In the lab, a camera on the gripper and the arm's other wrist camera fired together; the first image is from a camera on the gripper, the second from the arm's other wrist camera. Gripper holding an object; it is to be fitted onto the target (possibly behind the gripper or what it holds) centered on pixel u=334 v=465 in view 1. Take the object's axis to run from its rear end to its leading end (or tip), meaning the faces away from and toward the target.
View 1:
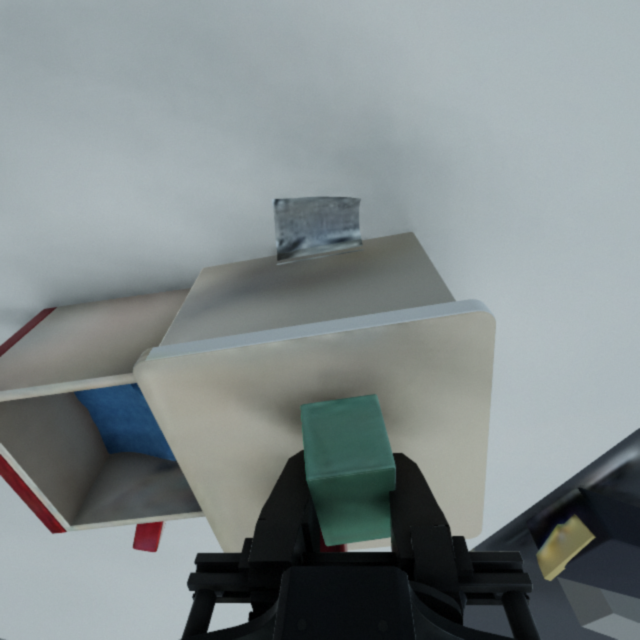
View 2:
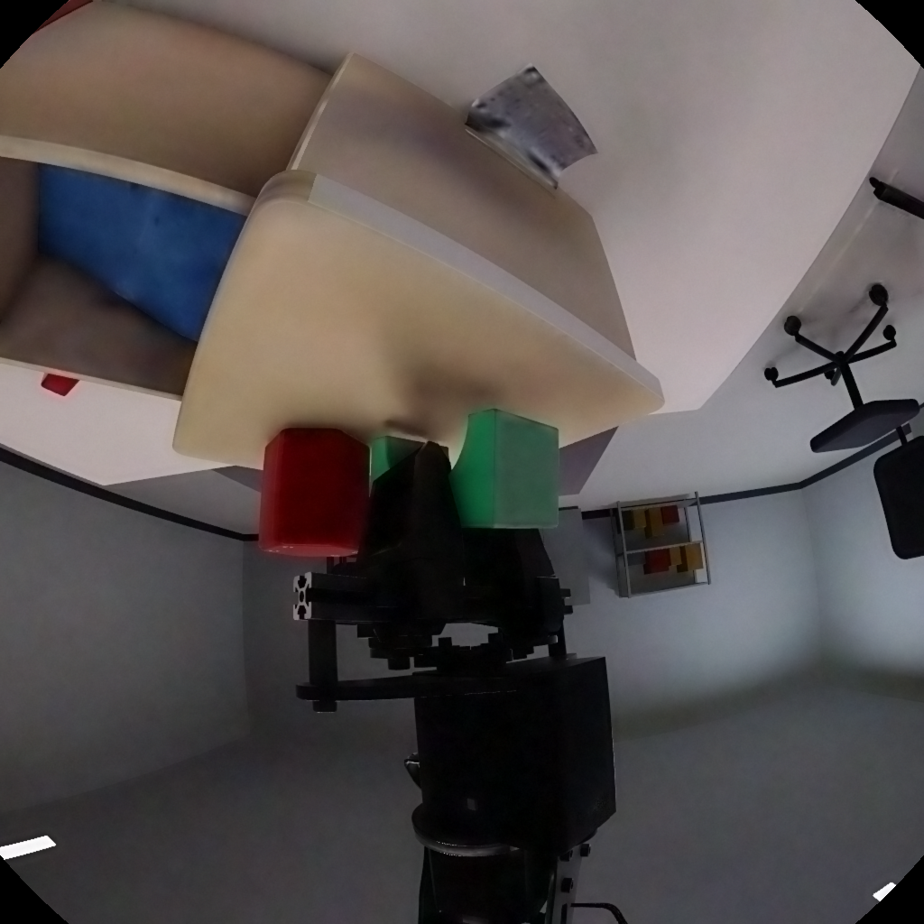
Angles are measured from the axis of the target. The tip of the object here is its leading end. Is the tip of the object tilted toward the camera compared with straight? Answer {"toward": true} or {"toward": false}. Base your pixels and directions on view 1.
{"toward": true}

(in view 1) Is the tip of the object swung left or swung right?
It's swung left.

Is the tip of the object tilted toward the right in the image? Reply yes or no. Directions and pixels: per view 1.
no

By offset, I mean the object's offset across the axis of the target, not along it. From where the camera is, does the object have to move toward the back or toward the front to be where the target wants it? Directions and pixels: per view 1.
back

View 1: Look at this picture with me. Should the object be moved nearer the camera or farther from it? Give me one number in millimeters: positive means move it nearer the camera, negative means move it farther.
-27.7 mm

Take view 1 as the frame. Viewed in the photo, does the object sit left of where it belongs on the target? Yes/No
No

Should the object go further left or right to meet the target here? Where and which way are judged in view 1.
left

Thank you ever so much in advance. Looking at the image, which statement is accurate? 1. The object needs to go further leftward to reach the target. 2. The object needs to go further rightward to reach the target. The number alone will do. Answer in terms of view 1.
1

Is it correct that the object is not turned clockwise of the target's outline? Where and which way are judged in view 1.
No

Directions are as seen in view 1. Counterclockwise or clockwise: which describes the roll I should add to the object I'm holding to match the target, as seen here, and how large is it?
Counterclockwise, 1.7°.
